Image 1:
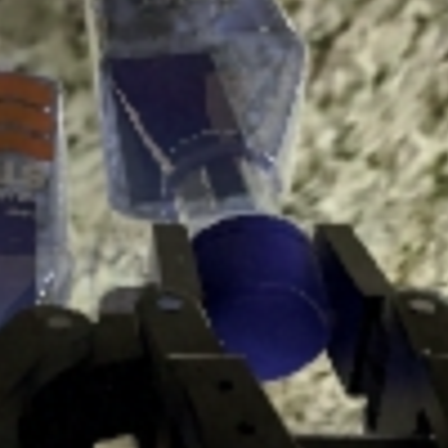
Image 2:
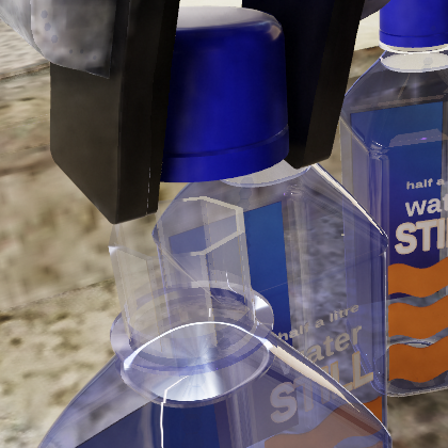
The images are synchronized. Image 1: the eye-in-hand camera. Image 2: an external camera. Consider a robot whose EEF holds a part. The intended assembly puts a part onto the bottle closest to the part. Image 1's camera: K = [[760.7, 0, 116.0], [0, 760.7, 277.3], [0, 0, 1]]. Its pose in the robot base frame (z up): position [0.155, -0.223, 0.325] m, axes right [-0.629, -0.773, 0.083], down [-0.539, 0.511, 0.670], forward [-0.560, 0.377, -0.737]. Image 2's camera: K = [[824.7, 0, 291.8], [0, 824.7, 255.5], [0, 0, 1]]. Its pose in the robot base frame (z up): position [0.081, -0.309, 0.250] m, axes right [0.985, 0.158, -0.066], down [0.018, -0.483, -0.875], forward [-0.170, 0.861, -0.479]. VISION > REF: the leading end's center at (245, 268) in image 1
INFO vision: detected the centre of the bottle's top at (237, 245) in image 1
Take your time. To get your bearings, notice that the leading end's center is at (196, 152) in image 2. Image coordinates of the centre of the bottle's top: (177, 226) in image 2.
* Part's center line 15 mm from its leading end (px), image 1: (254, 316)
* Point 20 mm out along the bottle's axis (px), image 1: (254, 301)
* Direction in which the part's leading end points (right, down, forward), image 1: [0.00, -0.69, 0.72]
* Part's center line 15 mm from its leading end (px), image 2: (190, 63)
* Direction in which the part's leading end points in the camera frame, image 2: [0.02, 0.91, 0.41]
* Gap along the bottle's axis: 16 mm
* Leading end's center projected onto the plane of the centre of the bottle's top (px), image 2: (207, 233)
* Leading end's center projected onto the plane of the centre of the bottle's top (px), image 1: (232, 225)
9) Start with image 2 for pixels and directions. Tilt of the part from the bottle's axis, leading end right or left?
Left
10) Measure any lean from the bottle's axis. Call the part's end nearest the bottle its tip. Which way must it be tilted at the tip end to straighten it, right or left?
right
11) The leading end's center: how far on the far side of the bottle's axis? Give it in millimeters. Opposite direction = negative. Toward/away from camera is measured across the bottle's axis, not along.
-4
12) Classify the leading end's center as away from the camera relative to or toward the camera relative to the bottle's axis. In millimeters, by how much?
4 mm toward
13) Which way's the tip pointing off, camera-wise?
Toward the camera.
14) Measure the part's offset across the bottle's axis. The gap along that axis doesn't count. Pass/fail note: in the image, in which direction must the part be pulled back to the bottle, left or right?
Left
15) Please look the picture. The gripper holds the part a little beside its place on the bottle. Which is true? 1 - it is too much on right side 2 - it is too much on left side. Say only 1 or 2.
1
